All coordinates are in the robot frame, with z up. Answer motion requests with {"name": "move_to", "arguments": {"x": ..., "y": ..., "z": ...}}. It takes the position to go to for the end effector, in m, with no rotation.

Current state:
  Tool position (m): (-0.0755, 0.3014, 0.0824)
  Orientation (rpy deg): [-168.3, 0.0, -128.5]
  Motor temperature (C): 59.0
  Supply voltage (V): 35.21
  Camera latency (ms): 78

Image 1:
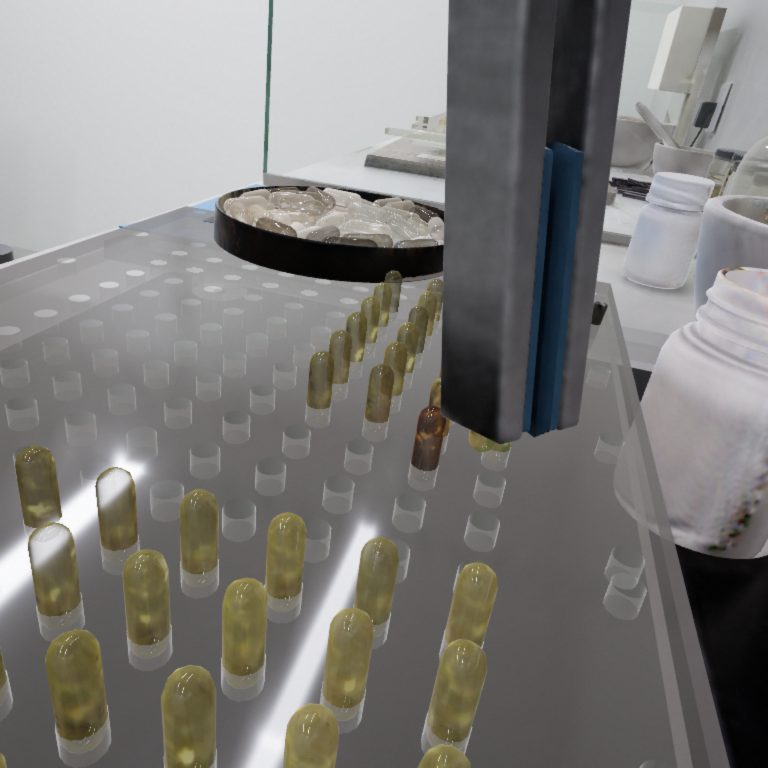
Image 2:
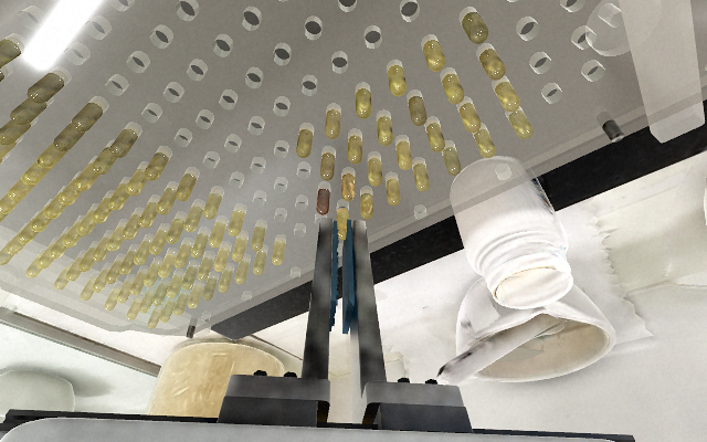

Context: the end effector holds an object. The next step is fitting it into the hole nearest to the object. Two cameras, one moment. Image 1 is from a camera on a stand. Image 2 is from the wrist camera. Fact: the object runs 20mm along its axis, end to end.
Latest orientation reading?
[-168.3, 0.0, -128.5]
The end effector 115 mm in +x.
{"name": "move_to", "arguments": {"x": 0.0395, "y": 0.3014, "z": 0.0824}}
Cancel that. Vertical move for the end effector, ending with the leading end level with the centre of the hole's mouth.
{"name": "move_to", "arguments": {"x": -0.0755, "y": 0.3014, "z": 0.0777}}
